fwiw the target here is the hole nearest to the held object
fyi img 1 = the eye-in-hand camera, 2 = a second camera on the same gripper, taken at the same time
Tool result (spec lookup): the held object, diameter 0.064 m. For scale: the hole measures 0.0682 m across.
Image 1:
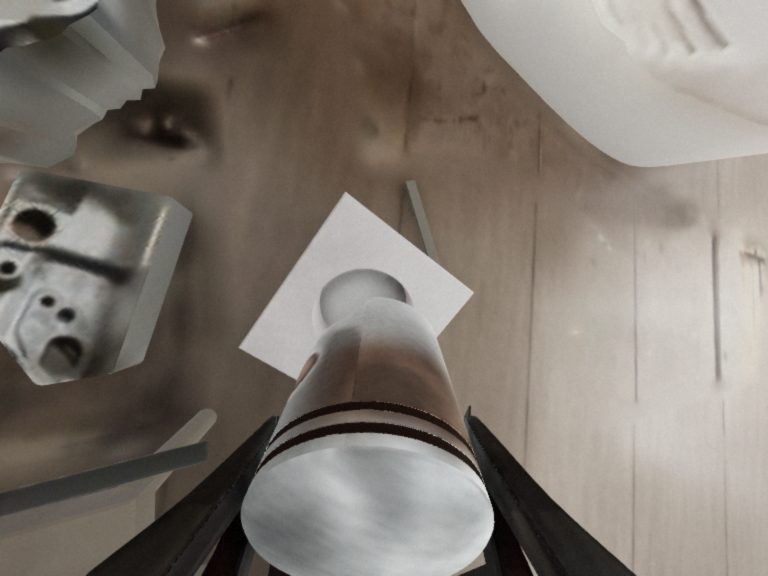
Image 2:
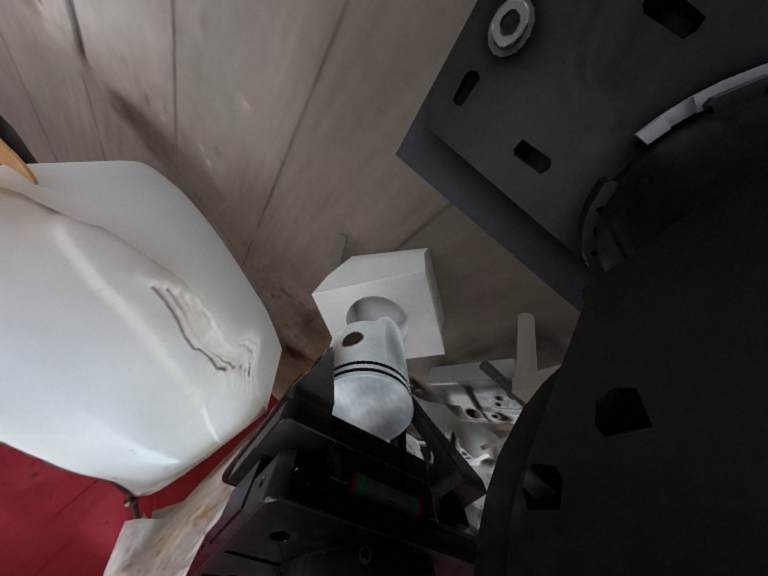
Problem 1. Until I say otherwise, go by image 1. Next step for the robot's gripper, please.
Tilt the held object's tail end 5.8 degrees right and 7.8 degrees towards the camera, pivoting on its leading end. Move the held object 5.9 mm left and 4.5 mm towards the camera. Then push it straight in.
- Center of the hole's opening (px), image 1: (364, 319)
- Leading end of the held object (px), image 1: (376, 351)
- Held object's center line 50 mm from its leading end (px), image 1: (372, 441)
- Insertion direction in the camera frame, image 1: [-0.09, -0.25, 0.96]
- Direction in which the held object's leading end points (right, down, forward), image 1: [0.01, -0.38, 0.92]
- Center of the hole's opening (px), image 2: (376, 323)
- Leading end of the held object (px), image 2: (367, 341)
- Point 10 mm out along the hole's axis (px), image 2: (375, 329)
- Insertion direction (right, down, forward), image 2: [0.13, -0.45, 0.88]
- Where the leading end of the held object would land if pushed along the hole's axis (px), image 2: (374, 318)
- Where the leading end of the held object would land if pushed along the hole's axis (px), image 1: (373, 324)
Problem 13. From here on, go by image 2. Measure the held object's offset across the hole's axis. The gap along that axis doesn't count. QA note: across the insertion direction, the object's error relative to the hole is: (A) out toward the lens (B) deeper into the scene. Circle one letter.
A
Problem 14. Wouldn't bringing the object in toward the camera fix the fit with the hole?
No
